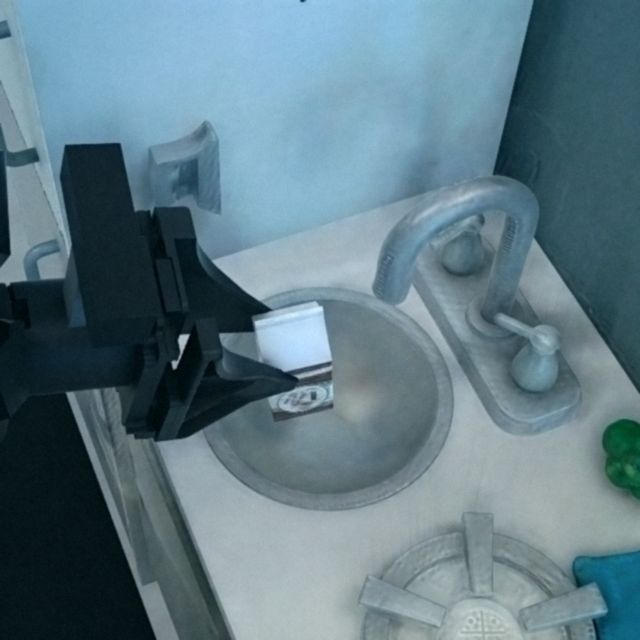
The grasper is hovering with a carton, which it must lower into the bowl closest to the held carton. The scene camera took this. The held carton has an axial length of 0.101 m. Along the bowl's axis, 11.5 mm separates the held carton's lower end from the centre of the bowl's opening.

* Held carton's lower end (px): [296, 387]
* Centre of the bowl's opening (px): [325, 390]
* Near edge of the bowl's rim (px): [319, 492]
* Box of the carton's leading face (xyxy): [260, 352, 334, 422]
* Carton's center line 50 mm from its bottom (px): [293, 353]
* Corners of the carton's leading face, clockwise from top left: [260, 366], [319, 352], [334, 408], [273, 422]
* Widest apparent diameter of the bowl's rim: 225 px
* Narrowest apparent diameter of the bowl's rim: 193 px
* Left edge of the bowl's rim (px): [213, 383]
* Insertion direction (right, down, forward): [-0.04, 0.56, 0.83]
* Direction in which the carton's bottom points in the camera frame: [0.03, 0.43, 0.90]
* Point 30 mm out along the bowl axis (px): [327, 365]
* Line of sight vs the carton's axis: 22°
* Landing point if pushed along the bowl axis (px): [296, 396]
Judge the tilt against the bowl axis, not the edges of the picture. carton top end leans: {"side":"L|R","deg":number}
{"side":"L","deg":3}
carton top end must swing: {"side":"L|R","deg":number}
{"side":"R","deg":3}
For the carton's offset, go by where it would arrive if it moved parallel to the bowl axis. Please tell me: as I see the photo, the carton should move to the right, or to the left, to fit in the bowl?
To the right
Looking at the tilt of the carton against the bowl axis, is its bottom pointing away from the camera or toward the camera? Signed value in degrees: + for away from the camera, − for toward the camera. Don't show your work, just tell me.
9
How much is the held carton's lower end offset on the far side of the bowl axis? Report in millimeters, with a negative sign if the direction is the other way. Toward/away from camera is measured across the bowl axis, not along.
-5.6
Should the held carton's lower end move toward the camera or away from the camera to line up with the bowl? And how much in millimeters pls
Away, 5.6 mm
